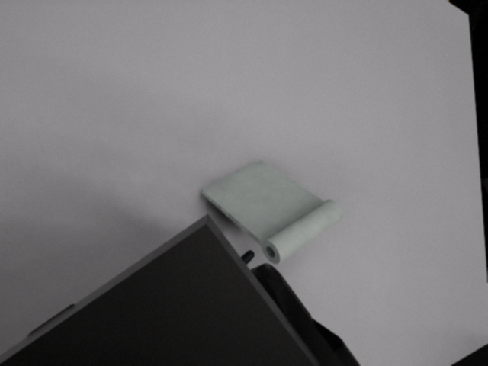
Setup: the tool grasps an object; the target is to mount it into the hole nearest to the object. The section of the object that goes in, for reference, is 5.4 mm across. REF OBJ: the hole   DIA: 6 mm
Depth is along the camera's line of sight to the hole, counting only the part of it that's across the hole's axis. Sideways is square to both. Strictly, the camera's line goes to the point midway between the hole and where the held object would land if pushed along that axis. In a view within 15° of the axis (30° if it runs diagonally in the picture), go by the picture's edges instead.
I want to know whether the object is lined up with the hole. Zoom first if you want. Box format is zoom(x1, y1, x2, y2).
zoom(220, 190, 320, 290)
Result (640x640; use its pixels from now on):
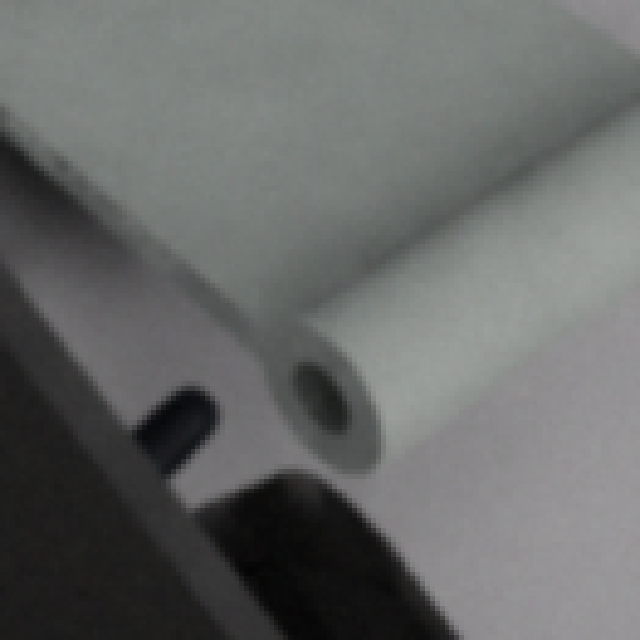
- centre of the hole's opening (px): (321, 398)
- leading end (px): (210, 397)
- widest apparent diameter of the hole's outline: 81 px
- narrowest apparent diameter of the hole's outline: 40 px
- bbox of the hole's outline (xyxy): [293, 362, 349, 433]
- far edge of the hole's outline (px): (304, 408)
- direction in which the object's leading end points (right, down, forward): [0.72, -0.64, 0.27]
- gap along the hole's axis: 10.3 mm
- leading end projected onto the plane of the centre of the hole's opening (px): (313, 330)
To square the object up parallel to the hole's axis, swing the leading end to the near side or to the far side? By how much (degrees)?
18° to the far side
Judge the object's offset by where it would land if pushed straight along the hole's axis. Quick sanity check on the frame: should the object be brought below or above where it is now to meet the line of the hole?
Below
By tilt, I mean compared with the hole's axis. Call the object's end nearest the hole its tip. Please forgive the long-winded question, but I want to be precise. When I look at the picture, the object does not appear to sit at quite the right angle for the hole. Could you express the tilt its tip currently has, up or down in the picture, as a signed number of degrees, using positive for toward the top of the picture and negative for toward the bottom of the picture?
+11°
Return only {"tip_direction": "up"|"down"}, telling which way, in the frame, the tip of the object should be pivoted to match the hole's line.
{"tip_direction": "down"}
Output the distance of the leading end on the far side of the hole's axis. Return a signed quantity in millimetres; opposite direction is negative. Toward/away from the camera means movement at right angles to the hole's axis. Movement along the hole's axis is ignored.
-4.5
